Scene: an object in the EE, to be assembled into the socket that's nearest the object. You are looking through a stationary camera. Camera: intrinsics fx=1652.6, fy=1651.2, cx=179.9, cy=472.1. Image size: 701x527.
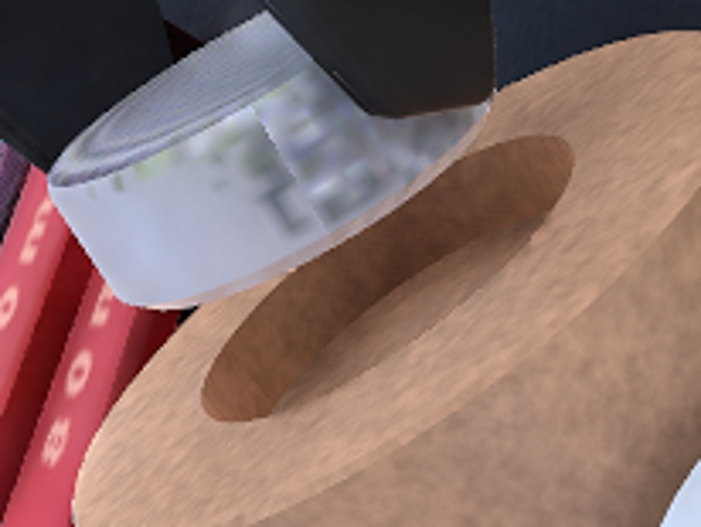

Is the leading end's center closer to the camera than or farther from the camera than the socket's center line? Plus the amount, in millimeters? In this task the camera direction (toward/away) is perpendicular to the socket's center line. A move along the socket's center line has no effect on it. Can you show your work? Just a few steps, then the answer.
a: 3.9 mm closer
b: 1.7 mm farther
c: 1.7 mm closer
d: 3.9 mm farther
Leading end at (307, 200), socket at (378, 275)
Gap along the axis ≈ 8.7 mm
Pushed straight in, it lands at (364, 278)
Its miss has a component of 5.7 px farther from the camera
Scale that way ≈ 3.29 px/mm
Offset = 5.7 / 3.29 = 1.7 mm
=> b
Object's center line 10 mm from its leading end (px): (251, 98)
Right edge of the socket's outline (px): (565, 137)
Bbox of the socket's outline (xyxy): [201, 134, 574, 422]
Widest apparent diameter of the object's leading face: 430 px
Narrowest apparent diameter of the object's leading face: 106 px
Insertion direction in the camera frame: [0.60, 0.74, 0.31]
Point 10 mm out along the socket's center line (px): (311, 184)
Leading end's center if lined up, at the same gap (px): (320, 196)
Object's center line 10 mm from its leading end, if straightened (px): (238, 106)
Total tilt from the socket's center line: 7°
